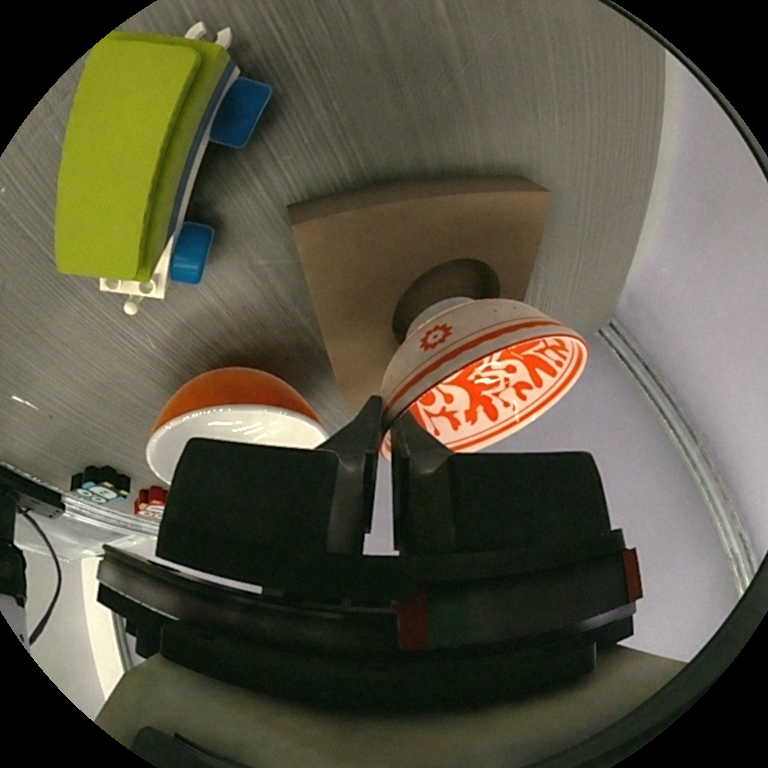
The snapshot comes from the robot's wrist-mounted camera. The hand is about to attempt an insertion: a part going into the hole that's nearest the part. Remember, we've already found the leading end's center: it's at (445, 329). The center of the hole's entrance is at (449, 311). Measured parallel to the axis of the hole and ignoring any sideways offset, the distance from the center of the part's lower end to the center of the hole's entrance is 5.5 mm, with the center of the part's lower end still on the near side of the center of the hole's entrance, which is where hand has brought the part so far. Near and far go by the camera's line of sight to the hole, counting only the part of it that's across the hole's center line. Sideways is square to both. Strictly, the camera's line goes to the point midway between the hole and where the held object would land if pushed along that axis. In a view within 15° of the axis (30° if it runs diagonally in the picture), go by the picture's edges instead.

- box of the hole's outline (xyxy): [392, 258, 500, 354]
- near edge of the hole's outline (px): (423, 273)
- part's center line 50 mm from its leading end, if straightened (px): (488, 395)
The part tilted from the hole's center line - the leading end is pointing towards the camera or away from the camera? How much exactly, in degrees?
towards, 1.2°
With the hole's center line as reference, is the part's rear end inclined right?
no
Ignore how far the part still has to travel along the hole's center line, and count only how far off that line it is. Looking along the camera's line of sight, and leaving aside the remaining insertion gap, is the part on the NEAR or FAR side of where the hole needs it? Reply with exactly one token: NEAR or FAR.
FAR
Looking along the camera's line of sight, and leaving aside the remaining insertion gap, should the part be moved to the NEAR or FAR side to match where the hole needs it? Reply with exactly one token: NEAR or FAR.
NEAR
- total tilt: 3.9°
